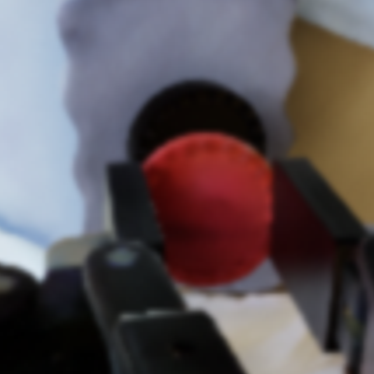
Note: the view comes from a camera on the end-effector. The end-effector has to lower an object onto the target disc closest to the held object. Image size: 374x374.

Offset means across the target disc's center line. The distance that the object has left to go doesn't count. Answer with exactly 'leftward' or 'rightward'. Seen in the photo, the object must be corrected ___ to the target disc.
rightward
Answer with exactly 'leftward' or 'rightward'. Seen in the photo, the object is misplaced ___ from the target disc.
leftward
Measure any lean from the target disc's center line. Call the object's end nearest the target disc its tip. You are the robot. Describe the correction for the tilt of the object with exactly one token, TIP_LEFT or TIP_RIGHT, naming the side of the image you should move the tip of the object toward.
TIP_LEFT
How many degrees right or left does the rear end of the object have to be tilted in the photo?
8° right.
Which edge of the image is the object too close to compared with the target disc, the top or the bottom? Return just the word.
bottom
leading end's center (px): [204, 206]
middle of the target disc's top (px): [201, 154]
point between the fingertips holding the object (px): [204, 204]
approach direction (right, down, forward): [-0.21, -0.37, 0.90]
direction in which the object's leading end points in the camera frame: [-0.06, -0.24, 0.97]
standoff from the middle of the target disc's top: 19 mm
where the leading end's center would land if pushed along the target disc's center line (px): [177, 171]
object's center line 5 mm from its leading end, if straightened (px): [213, 216]
